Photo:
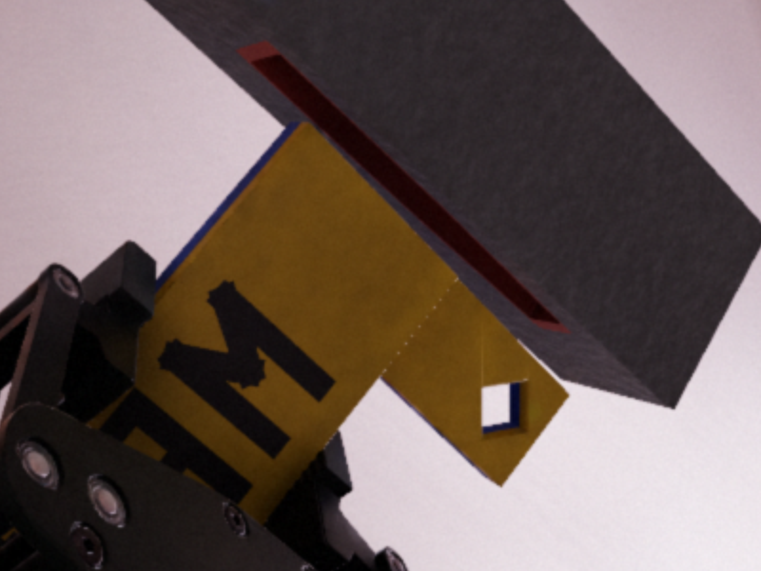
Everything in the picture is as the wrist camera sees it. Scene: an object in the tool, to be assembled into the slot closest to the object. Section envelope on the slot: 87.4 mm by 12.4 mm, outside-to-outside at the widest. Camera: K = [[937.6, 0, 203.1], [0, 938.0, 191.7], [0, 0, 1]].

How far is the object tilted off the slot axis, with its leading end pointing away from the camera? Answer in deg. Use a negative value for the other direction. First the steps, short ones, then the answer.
If it were straight, the object would be seen about 72° from end-on
It's seen about 76° from end-on
Its back end leans 76 - 72 = 4° farther from the camera, so its leading end points closer to the camera
Final answer: -4

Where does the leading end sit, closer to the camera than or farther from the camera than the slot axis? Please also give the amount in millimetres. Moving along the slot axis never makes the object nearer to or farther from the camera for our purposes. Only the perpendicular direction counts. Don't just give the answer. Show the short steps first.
Leading end at (439, 265), slot at (415, 199)
Gap along the axis ≈ 10.2 mm
Pushed straight in, it lands at (465, 223)
Its miss has a component of 5.3 px closer to the camera
Scale that way ≈ 1.75 px/mm
Offset = 5.3 / 1.75 = 3.0 mm
Final answer: Closer, 3.0 mm
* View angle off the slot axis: 70 deg
